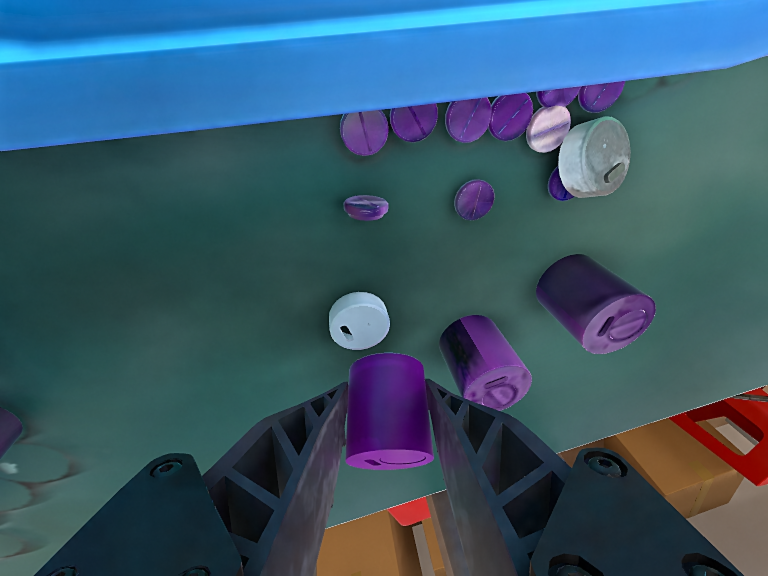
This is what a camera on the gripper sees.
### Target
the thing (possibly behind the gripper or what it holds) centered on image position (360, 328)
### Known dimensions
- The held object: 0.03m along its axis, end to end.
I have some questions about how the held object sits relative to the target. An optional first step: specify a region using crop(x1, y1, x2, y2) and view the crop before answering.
crop(200, 260, 470, 530)
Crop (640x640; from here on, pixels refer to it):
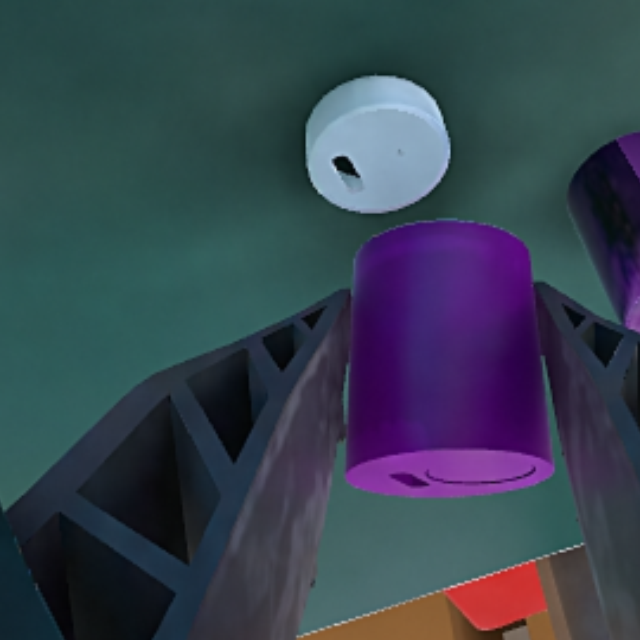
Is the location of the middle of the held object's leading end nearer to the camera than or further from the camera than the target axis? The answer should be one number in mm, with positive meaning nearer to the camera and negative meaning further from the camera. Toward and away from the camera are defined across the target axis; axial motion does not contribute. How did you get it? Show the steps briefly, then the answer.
Leading end at (442, 261), target at (380, 161)
Gap along the axis ≈ 12.6 mm
Pushed straight on, it lands at (428, 205)
Its miss has a component of 53.2 px further from the camera
Scale that way ≈ 4.52 px/mm
Offset = 53.2 / 4.52 = 11.8 mm
Answer: -11.8
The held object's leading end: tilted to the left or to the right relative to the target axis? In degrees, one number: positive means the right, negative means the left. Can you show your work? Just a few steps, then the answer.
Leading end at (442, 261)
30 mm back along its center line: (449, 475)
If it were straight, that would be at (487, 444)
The difference has a component of 43.4 px to the left
At about 7.9 px/mm, that's 43.4 / 7.9 = 5.5 mm
Its rear end leans asin(5.5 / 30) = 11° that way, so its leading end points to the right
Answer: 11
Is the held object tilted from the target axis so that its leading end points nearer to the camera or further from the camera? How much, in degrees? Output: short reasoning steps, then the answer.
If it were straight, the held object would be seen about 49° from end-on
It's seen about 65° from end-on
Its rear end leans 65 - 49 = 16° further from the camera, so its leading end points nearer to the camera
Answer: Nearer, 16°
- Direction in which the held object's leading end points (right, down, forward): [-0.03, -0.77, 0.64]
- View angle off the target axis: 41°
